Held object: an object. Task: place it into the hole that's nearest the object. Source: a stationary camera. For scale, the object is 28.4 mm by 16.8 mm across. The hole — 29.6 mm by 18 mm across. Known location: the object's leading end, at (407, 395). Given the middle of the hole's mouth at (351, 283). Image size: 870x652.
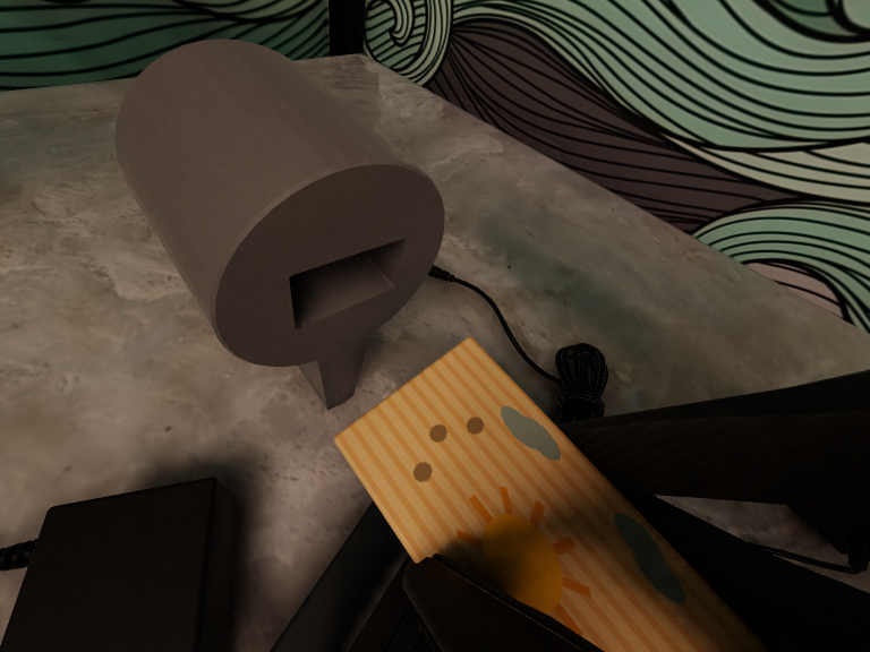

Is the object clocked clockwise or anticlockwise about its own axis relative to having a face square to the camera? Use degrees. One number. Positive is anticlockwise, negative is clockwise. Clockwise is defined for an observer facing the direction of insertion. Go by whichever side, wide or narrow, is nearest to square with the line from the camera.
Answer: -10

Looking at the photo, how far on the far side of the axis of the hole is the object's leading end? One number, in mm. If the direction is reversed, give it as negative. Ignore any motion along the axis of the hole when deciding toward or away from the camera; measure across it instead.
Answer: -7.2

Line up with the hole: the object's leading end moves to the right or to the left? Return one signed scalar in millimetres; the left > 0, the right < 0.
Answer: -6.1

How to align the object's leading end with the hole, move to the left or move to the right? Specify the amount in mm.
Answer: Right, 6.1 mm

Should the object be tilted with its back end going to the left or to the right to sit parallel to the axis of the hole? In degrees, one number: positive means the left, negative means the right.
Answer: 0

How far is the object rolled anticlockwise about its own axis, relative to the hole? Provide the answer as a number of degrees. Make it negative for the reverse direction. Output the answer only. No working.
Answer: +14

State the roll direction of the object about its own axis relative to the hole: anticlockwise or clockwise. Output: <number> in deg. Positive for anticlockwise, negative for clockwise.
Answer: +14

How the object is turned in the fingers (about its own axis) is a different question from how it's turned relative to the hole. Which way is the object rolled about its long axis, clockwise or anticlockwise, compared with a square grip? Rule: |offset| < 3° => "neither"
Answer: Anticlockwise

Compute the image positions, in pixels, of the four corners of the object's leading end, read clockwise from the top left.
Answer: (331, 437), (470, 333), (458, 368), (348, 453)

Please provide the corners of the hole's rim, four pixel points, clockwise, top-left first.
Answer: (288, 276), (406, 237), (394, 287), (295, 330)

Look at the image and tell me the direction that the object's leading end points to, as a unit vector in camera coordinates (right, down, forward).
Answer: [-0.64, -0.70, 0.33]

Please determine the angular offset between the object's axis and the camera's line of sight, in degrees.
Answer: 77°

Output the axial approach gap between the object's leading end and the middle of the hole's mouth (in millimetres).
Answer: 31.7 mm

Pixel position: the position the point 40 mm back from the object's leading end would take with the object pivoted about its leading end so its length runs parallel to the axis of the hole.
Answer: (574, 605)

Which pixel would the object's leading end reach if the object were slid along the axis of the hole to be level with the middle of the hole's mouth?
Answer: (318, 284)

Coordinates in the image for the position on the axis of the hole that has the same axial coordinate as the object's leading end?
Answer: (436, 381)

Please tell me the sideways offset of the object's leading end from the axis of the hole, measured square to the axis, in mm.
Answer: 9.4 mm

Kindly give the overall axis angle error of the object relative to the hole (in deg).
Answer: 0°
